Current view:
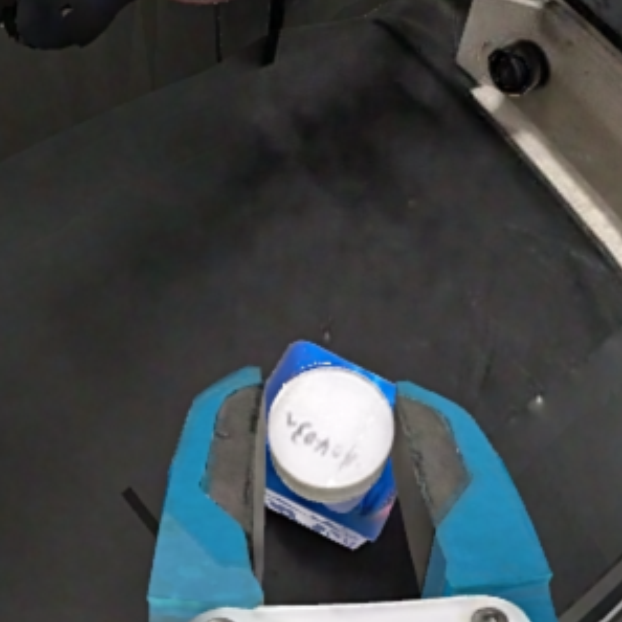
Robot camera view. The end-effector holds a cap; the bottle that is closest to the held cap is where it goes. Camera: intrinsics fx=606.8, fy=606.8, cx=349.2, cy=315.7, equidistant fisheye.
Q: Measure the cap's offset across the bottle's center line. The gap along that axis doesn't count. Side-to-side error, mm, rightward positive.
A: 2.0 mm

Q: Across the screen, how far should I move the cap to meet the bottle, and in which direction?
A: 2.0 mm to the left

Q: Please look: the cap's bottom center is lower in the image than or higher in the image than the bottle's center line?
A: lower

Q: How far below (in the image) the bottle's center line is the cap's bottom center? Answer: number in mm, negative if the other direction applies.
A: 15.5
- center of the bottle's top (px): (324, 404)
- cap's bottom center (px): (329, 443)
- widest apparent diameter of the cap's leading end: 120 px
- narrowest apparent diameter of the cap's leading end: 116 px
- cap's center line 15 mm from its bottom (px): (330, 433)
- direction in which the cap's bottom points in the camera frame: [-0.04, 0.42, 0.90]
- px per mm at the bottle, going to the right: 2.8

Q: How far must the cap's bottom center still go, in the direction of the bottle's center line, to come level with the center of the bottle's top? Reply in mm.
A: Unclear from this far: roughly 0 to 20 mm. A closer look would settle it.
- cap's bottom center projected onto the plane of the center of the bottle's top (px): (329, 447)
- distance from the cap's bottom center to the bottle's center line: 15.6 mm
